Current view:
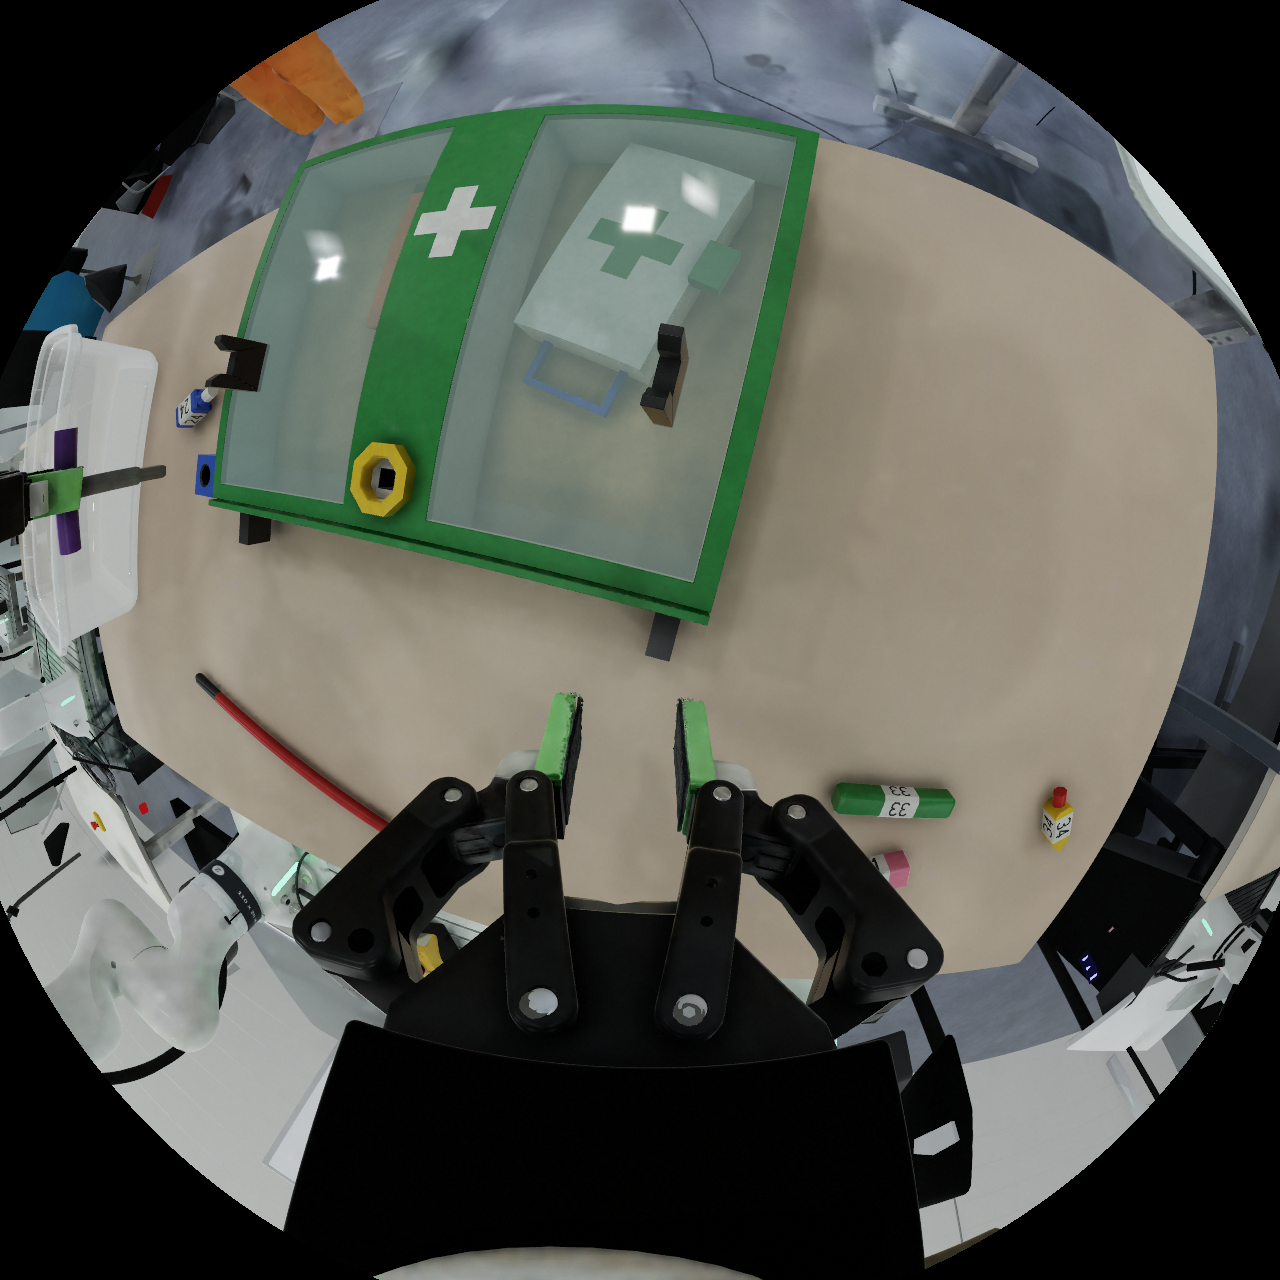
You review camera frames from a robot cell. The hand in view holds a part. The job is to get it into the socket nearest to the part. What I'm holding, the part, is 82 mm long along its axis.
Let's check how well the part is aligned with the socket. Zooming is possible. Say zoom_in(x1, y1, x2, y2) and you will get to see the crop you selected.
zoom_in(90, 400, 220, 530)
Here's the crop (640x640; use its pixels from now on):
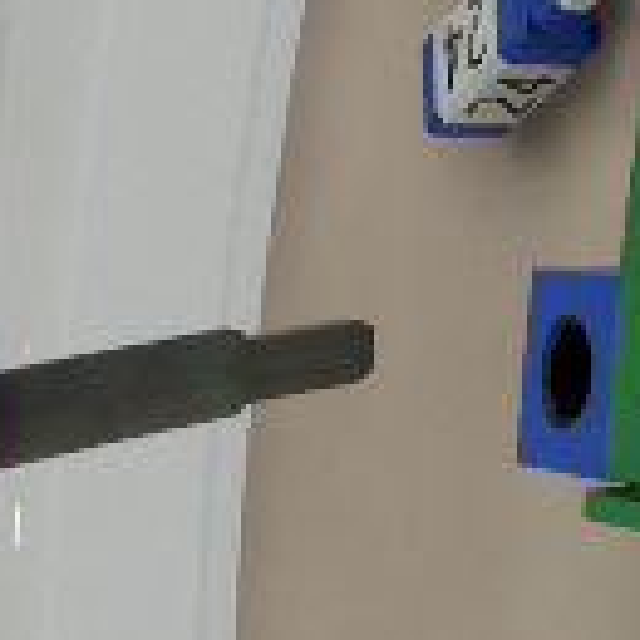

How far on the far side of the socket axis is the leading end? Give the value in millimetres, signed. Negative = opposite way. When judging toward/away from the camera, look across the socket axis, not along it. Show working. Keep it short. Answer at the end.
Leading end at (366, 347), socket at (565, 372)
Gap along the axis ≈ 34.9 mm
Pushed straight in, it lands at (567, 333)
Its miss has a component of 0.6 px to the near side
Scale that way ≈ 3.25 px/mm
Offset = 0.6 / 3.25 = 0.2 mm
Answer: -0.2
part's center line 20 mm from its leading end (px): (241, 369)
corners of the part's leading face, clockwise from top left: (357, 319), (376, 321), (375, 375), (356, 372)
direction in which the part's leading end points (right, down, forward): [0.16, -0.35, 0.92]
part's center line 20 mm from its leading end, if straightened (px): (242, 357)
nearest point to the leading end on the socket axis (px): (364, 388)
